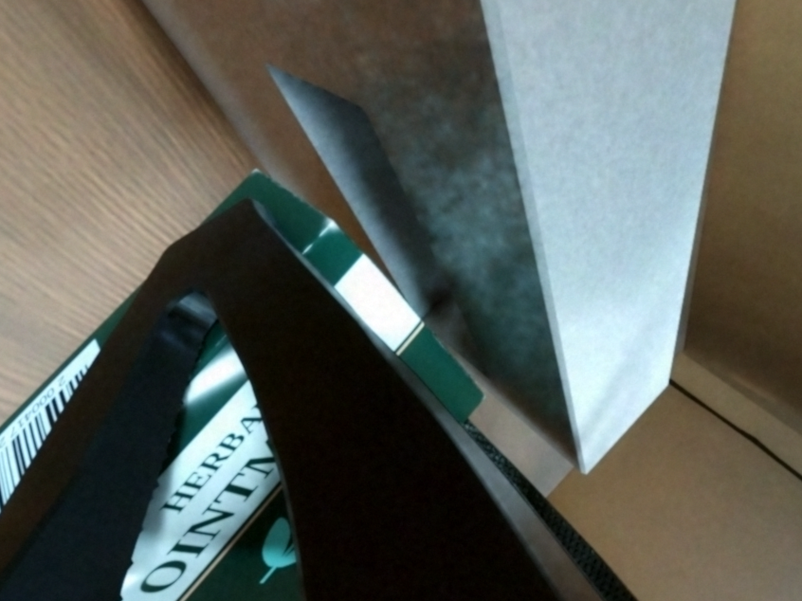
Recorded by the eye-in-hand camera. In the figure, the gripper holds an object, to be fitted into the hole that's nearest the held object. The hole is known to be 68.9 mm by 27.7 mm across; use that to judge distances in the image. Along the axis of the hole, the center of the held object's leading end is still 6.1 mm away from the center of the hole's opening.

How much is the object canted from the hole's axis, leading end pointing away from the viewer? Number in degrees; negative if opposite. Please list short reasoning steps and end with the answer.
If it were straight, the object would be seen about 81° from end-on
It's seen about 85° from end-on
Its rear end leans 85 - 81 = 4° away from the viewer, so its leading end points toward the viewer
=> -4
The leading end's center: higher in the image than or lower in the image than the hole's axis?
Lower
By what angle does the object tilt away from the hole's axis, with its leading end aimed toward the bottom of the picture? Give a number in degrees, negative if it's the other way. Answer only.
-7
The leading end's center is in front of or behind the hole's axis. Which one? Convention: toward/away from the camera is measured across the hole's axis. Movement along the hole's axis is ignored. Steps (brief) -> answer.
Leading end at (397, 303), hole at (402, 256)
Gap along the axis ≈ 6.1 mm
Pushed straight in, it lands at (421, 281)
Its miss has a component of 2.9 px away from the viewer
Scale that way ≈ 1.18 px/mm
Offset = 2.9 / 1.18 = 2.5 mm
=> Behind
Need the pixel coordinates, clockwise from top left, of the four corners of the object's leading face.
(254, 165), (337, 218), (490, 393), (426, 343)
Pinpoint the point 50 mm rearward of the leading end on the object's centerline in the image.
(207, 520)
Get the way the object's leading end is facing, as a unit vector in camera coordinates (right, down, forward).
[0.65, -0.75, 0.13]
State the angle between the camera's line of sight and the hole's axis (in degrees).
77°
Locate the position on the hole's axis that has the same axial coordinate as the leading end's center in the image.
(377, 278)
